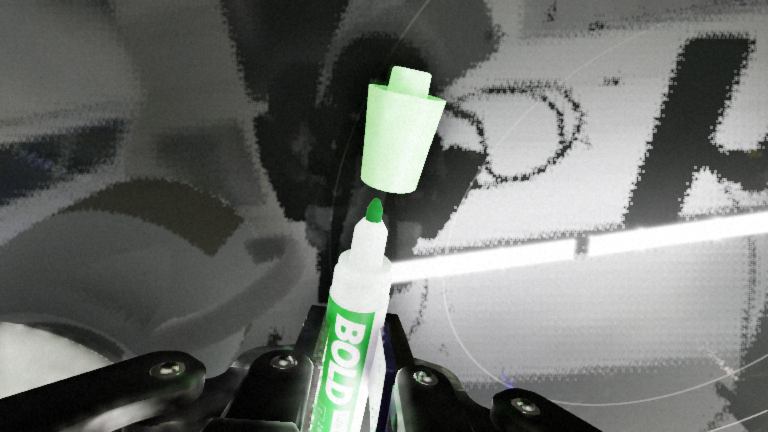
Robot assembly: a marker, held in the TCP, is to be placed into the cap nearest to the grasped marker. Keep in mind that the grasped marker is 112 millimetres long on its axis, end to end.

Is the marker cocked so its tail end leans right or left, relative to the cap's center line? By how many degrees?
right, 1°

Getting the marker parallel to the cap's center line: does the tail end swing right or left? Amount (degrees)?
left, 1°

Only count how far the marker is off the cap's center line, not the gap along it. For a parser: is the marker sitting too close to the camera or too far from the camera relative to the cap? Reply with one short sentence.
It is too close to the camera.

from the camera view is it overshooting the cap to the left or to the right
to the left

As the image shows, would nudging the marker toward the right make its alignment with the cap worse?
No

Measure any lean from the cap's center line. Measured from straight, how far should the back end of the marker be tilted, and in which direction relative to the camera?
4°, away from the camera

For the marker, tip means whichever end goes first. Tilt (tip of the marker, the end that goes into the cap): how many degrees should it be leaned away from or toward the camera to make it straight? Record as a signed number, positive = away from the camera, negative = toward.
-4°

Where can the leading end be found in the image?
(377, 198)

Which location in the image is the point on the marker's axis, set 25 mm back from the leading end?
(362, 278)

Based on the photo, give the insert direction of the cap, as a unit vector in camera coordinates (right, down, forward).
[0.19, -0.88, -0.42]

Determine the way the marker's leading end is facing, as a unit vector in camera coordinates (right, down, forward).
[0.18, -0.91, -0.36]

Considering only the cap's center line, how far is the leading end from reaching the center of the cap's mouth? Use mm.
4 mm

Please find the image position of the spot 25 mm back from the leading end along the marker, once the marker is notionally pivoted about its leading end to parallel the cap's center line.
(361, 275)

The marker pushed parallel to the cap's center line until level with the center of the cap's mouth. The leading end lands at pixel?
(379, 185)
